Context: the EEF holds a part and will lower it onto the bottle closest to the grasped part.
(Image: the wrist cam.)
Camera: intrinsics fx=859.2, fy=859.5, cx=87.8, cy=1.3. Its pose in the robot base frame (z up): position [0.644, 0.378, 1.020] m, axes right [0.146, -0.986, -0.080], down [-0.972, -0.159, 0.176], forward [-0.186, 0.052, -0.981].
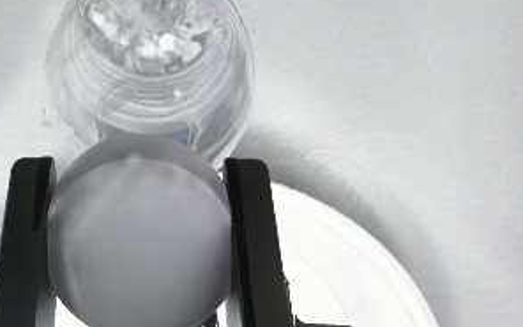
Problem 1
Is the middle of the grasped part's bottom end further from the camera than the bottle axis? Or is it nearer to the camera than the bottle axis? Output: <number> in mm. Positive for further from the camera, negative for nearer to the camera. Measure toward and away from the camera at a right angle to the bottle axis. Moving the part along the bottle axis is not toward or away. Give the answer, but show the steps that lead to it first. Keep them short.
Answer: Leading end at (140, 220), bottle at (146, 141)
Gap along the axis ≈ 57.3 mm
Pushed straight on, it lands at (146, 112)
Its miss has a component of 28.5 px nearer to the camera
Scale that way ≈ 4.22 px/mm
Offset = 28.5 / 4.22 = 6.8 mm
So: -6.8
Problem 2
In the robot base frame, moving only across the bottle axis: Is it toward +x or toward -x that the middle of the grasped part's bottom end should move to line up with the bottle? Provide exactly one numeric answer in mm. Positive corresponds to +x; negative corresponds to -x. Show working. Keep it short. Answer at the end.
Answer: Move to the right ≈ 0.3 mm, along [0.12, -0.99, 0.00]
Move further from the camera ≈ 6.8 mm, along [-0.99, -0.12, 0.00]
x: 0.3 × 0.12 + 6.8 × -0.99 = -6.7 mm
So: -6.7
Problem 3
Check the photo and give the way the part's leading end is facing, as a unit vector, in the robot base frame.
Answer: [-0.02, 0.00, -1.00]
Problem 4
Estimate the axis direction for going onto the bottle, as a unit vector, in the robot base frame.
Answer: [0.00, 0.00, -1.00]
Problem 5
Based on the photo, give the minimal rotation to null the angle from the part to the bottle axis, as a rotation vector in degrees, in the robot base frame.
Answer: [0, -1, 0]
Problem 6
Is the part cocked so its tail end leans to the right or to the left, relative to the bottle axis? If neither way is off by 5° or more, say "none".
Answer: none
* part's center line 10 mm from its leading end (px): (140, 247)
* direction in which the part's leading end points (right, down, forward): [0.07, -0.16, 0.98]
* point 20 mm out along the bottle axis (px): (144, 173)
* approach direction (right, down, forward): [0.08, -0.18, 0.98]
